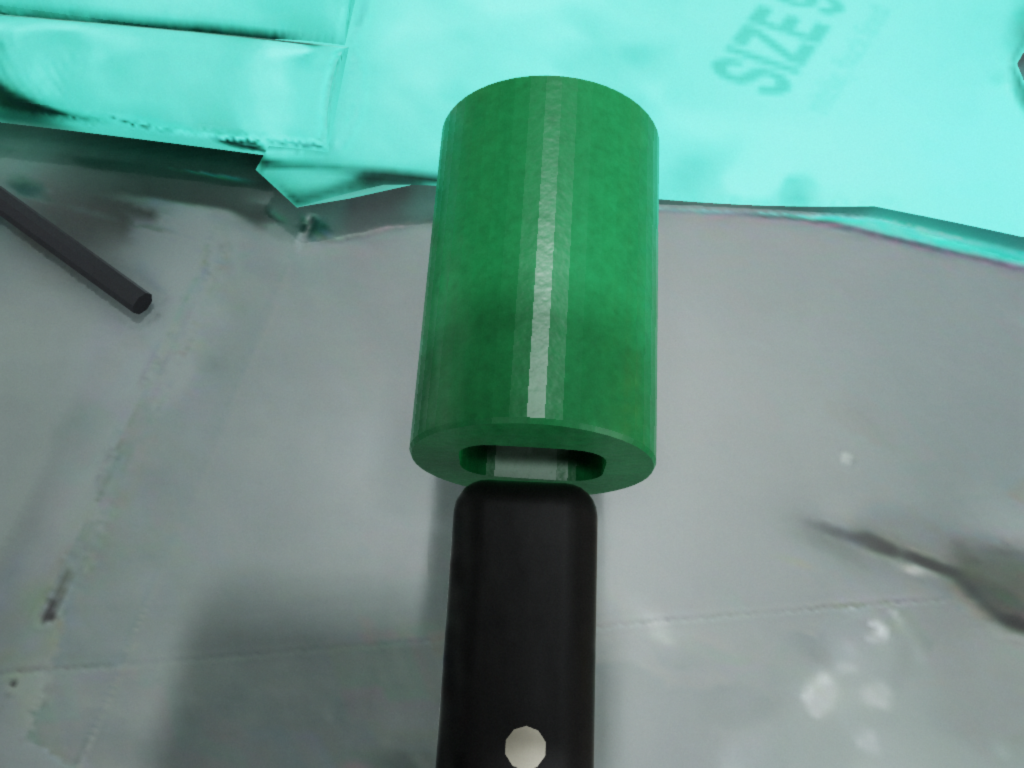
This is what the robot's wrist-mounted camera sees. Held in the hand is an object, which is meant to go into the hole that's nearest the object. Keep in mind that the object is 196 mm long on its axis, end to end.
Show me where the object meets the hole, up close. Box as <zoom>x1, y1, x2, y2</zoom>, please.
<zoom>280, 318, 730, 768</zoom>
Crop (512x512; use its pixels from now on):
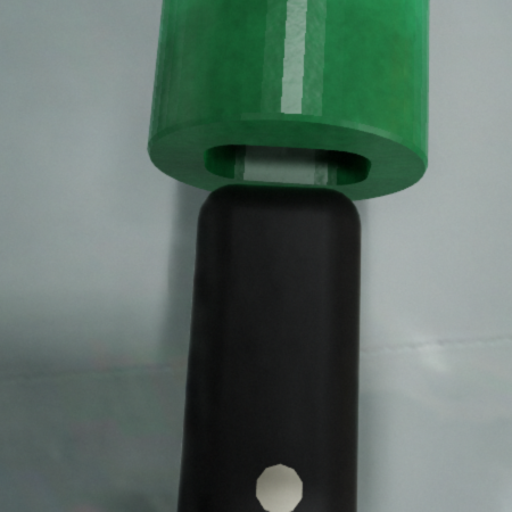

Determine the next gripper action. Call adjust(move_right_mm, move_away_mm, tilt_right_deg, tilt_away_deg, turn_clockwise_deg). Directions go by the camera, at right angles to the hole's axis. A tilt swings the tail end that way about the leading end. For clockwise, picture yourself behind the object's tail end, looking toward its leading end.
adjust(0.5, -0.1, -1, 1, 0)
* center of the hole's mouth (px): (286, 165)
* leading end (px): (280, 192)
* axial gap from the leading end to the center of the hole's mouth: 3.0 mm
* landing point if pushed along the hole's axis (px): (282, 165)
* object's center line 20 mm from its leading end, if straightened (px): (269, 385)
